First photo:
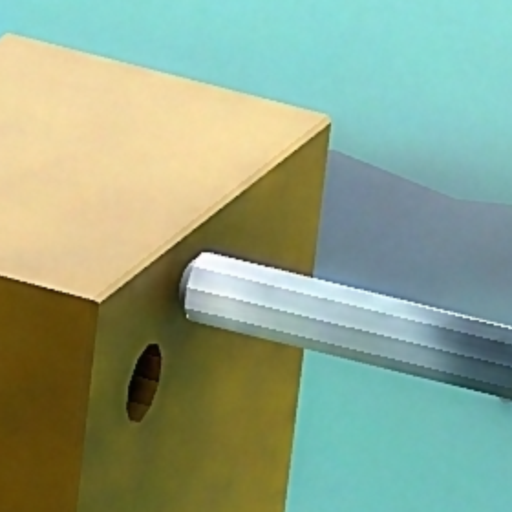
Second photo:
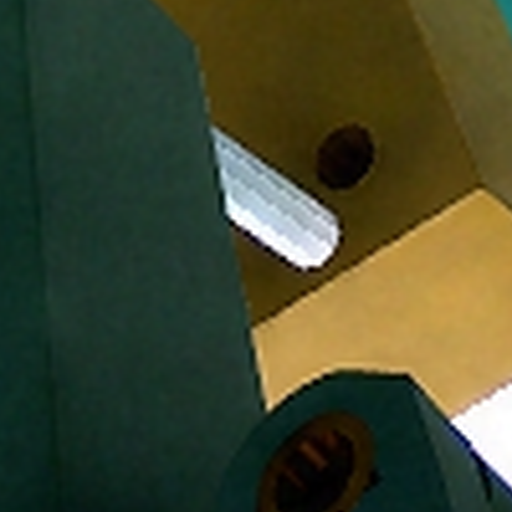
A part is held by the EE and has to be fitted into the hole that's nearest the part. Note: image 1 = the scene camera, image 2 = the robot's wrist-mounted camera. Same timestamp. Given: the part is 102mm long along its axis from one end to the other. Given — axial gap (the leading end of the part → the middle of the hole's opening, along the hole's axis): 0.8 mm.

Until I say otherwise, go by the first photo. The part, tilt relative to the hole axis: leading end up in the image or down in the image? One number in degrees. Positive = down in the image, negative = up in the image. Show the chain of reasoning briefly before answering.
Leading end at [187, 283]
20 mm back along its center line: [426, 342]
If it were straight, that would be at [426, 346]
The difference has a component of 4.0 px up in the image
At about 13.09 px/mm, that's 4.0 / 13.09 = 0.3 mm
Its rear end leans asin(0.3 / 20) = 1° that way, so its leading end points down in the image
Final answer: 1

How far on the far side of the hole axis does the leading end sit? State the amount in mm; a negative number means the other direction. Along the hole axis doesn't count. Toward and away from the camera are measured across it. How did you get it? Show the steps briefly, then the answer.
The first photo: leading end at [187, 283], hole at [144, 383]
The second photo: leading end at [318, 242], hole at [344, 157]
Let g be the gap along the axis, d the offset away from the first photo's camera, and s the offset downward in the first photo
s ≈ -8.3 mm
In the first photo it looks 1.2 mm out along the axis: 0.94 g + 0.33 d = 1.2
In the second photo it looks 7.3 mm across the axis (down is positive): 0.62 d - 0.78 s = 7.3
Solving: g = 0.8 mm, d = 1.3 mm
Final answer: 1.3
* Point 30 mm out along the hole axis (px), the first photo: [504, 480]
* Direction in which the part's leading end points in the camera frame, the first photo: [-0.93, -0.23, 0.29]
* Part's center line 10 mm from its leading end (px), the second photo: [258, 198]
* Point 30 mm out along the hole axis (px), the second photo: [154, 10]
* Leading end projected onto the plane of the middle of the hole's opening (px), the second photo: [323, 245]
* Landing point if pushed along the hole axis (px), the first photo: [177, 281]

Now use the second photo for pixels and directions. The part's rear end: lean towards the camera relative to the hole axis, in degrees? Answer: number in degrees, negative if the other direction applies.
1

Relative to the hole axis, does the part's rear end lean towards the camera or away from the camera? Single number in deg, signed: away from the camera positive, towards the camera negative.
-1
